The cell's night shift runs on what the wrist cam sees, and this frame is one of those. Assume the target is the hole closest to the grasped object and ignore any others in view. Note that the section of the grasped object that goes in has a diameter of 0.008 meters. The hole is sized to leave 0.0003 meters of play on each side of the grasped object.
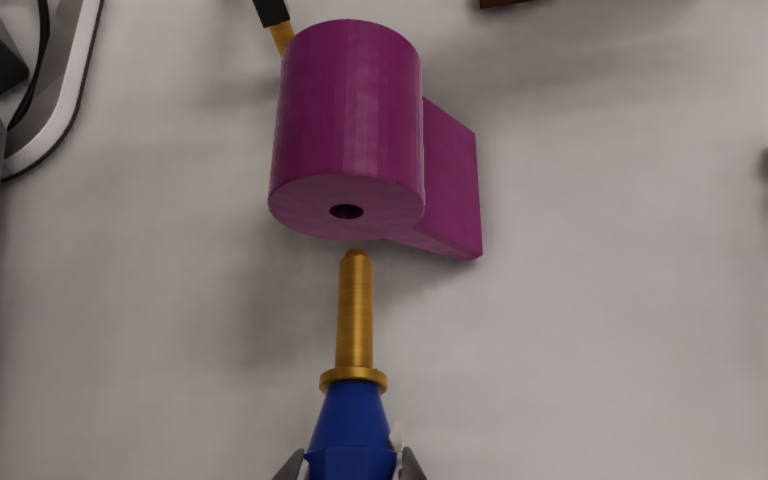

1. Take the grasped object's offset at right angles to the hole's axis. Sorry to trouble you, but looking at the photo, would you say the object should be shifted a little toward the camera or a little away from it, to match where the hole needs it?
away

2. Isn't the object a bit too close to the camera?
Yes

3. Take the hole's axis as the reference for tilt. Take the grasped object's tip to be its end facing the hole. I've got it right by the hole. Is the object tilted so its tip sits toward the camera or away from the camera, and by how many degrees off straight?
Tip away from the camera, 10.8°

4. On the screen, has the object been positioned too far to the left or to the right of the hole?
It has been positioned too far to the right.

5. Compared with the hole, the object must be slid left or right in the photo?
Left
